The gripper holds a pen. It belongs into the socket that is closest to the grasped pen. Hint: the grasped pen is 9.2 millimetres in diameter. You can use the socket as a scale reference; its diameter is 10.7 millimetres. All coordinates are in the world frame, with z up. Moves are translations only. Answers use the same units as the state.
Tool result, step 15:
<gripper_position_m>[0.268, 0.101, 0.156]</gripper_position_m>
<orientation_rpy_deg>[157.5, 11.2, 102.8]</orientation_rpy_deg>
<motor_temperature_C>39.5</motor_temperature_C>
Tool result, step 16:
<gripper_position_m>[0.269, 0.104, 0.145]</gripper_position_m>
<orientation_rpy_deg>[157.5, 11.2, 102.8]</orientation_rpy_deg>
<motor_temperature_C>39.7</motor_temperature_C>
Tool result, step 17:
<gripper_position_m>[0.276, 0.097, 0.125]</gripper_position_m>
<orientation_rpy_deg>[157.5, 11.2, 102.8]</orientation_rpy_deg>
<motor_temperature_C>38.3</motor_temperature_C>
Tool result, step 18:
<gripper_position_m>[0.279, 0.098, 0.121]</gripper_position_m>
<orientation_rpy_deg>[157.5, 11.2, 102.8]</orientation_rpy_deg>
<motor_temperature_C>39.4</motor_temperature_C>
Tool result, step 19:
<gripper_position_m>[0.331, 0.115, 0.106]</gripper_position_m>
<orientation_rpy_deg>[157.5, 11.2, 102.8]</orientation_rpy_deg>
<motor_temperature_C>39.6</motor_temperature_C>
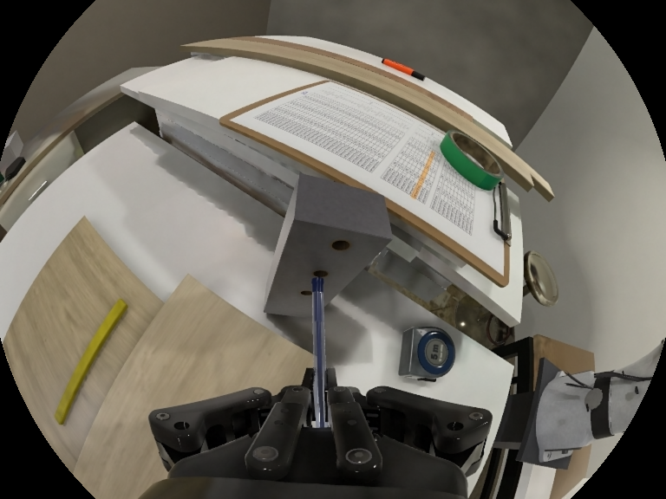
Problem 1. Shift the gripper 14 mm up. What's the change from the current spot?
[0.000, 0.000, 0.014]
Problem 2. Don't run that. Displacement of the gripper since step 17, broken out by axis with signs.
[0.055, 0.018, -0.019]
